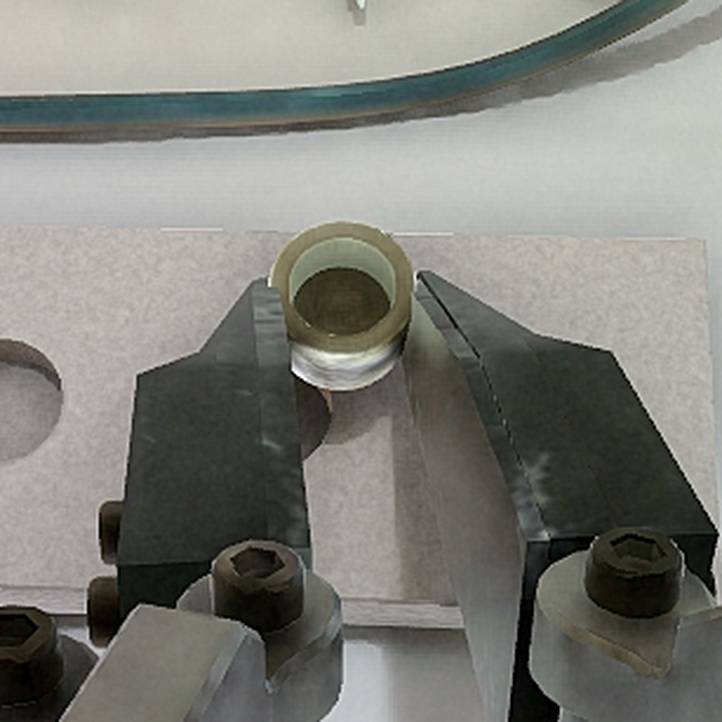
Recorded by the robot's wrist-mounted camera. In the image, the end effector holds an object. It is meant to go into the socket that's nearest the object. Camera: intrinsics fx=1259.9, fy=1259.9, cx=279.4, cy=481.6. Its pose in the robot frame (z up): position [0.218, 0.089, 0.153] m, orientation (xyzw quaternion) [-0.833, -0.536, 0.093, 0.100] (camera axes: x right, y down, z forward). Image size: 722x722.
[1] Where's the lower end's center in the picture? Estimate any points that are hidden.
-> (340, 332)

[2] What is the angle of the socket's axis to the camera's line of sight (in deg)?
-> 19 deg

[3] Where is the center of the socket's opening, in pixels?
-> (264, 408)

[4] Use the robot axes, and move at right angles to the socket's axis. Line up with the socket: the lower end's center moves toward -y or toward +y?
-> -y

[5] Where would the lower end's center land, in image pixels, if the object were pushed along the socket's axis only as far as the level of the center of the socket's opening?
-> (340, 364)

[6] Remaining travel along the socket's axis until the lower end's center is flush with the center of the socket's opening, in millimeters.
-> 9 mm

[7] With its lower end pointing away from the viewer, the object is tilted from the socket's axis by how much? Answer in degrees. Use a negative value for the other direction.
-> -1

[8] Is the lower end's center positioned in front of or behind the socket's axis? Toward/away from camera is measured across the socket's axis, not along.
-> Behind

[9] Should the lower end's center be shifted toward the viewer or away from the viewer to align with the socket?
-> Toward

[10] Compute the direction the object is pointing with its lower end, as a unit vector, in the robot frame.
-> [0.01, -0.03, -1.00]

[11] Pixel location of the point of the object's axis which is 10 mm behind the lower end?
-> (342, 293)

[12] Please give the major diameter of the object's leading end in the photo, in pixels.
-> 132 px

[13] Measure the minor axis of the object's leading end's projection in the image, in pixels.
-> 121 px

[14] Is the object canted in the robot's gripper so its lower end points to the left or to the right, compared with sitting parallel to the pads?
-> Right

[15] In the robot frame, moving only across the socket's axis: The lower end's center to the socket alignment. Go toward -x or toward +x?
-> +x

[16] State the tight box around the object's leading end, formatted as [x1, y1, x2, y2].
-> [274, 273, 406, 394]

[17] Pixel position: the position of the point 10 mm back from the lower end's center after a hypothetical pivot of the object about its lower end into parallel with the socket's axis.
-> (340, 295)
